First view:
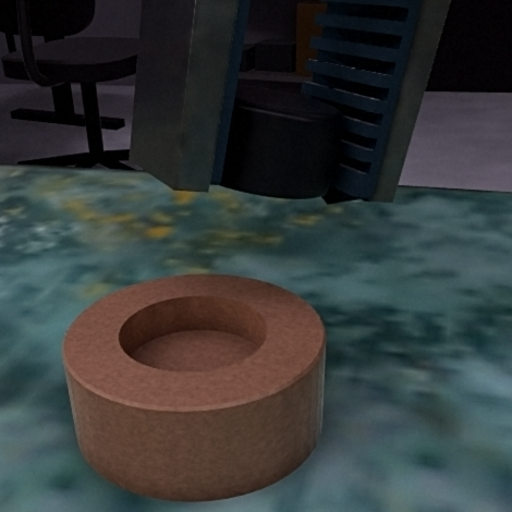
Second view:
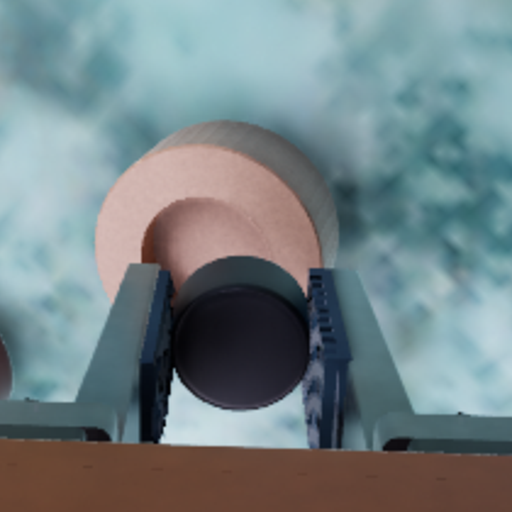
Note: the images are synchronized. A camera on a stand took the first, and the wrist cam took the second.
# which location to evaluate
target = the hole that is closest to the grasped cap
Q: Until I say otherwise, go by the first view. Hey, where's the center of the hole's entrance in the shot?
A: (192, 330)
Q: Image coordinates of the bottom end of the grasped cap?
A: (256, 177)
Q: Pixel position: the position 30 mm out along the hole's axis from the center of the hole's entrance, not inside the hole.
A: (183, 180)
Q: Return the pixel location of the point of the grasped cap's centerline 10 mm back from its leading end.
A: (268, 121)
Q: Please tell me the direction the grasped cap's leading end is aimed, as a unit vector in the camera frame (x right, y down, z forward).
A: [-0.16, 0.87, 0.46]
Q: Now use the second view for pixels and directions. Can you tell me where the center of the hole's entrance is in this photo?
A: (205, 262)
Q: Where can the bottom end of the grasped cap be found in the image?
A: (240, 318)
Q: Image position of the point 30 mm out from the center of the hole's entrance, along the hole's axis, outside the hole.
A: (162, 318)
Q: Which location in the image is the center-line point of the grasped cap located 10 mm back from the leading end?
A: (240, 342)
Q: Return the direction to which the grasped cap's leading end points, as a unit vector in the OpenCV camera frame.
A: [0.04, -0.47, 0.88]
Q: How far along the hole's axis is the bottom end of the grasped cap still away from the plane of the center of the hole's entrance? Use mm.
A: 27.7 mm
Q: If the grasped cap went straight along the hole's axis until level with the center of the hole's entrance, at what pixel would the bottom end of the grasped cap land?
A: (271, 265)
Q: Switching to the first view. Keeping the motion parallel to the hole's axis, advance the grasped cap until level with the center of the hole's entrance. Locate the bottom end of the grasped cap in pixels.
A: (258, 311)
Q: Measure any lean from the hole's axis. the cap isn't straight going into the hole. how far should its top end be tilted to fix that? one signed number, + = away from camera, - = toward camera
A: -5°
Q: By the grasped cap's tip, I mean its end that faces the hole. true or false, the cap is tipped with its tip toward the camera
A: true
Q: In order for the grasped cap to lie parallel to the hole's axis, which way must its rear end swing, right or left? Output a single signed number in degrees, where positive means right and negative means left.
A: -13
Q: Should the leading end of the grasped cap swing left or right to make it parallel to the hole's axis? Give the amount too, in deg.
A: Right, 13°
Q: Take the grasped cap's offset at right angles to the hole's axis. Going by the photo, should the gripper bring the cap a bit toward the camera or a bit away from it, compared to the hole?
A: A bit toward the camera, 6.7 mm.
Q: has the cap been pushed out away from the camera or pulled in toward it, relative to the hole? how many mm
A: pushed out away from the camera, 6.7 mm
